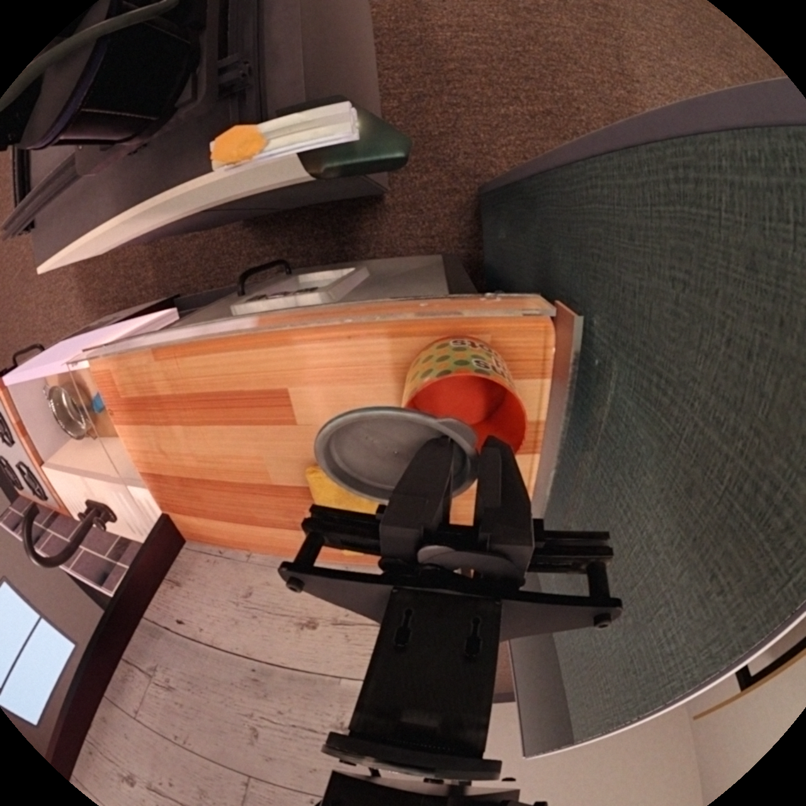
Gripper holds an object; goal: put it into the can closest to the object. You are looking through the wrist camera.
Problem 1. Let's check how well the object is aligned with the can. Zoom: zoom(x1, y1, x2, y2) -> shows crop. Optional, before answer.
zoom(230, 250, 590, 610)
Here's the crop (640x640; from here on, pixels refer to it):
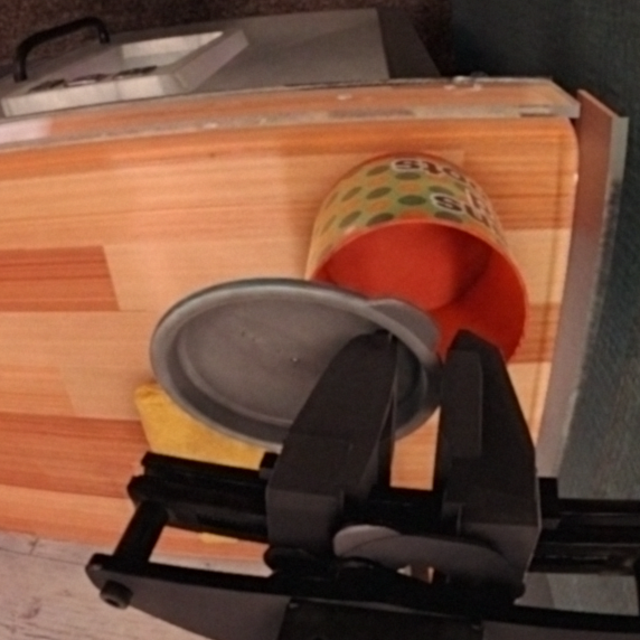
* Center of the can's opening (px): [415, 324]
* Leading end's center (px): [298, 362]
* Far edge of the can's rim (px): [407, 408]
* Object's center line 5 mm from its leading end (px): [295, 380]
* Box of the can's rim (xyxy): [303, 222, 525, 408]
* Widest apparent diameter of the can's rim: 223 px
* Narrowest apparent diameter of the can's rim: 185 px
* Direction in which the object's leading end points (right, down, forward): [0.11, -0.71, 0.69]
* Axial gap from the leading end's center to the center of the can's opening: 29.0 mm
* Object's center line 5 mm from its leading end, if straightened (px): [295, 376]
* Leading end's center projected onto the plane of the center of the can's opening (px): [309, 295]
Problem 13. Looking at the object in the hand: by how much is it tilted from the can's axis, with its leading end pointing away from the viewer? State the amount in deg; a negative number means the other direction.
-16
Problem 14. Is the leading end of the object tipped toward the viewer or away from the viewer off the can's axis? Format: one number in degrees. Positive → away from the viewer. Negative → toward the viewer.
-16
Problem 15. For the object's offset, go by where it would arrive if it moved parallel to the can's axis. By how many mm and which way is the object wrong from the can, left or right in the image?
28.8 mm left
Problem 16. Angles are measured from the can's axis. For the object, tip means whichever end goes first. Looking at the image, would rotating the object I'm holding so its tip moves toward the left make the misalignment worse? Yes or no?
No
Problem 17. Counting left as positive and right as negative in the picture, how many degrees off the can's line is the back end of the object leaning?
2°
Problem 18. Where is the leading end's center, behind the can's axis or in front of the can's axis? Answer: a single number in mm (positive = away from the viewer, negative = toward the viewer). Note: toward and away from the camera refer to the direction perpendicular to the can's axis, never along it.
-8.6
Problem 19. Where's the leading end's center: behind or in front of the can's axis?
In front
